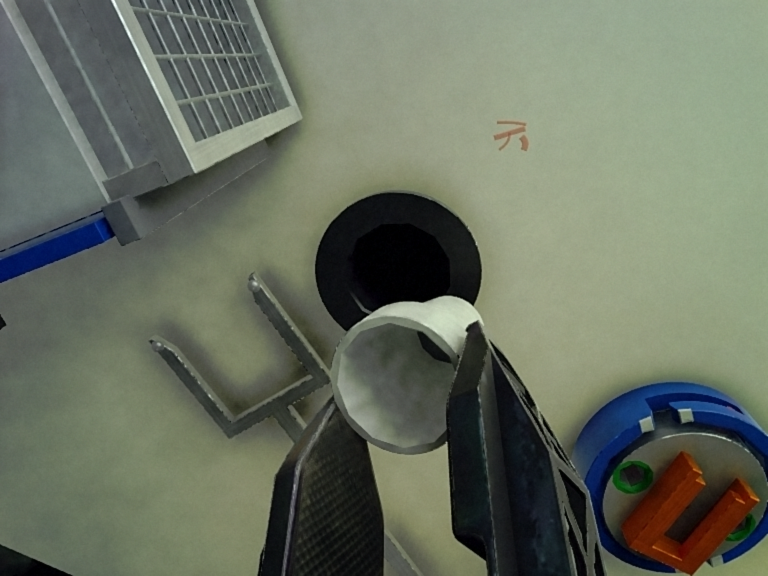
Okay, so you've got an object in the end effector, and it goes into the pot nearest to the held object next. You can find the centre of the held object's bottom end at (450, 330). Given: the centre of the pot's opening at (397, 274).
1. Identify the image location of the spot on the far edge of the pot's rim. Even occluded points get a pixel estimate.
(396, 321)
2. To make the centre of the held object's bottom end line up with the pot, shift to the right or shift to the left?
left
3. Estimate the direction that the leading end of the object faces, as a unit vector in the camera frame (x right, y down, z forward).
[0.36, -0.22, 0.90]
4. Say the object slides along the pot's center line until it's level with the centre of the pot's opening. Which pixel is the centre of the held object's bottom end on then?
(449, 312)
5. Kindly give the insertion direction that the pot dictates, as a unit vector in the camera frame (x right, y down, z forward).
[0.07, -0.35, 0.93]
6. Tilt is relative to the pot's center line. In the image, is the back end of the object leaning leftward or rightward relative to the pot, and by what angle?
Leftward, 17°
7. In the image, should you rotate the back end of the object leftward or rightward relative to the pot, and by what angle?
Rightward, 17°
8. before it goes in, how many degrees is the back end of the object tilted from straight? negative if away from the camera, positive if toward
+6°
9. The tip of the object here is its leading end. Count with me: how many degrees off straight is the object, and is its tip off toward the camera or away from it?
6 degrees, away from the camera.
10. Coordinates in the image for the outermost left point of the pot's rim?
(346, 272)
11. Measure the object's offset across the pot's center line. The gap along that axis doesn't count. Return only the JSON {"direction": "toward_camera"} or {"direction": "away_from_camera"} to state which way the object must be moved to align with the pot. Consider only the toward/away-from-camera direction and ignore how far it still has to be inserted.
{"direction": "toward_camera"}
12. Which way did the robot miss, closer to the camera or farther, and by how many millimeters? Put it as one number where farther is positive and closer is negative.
+11.5 mm
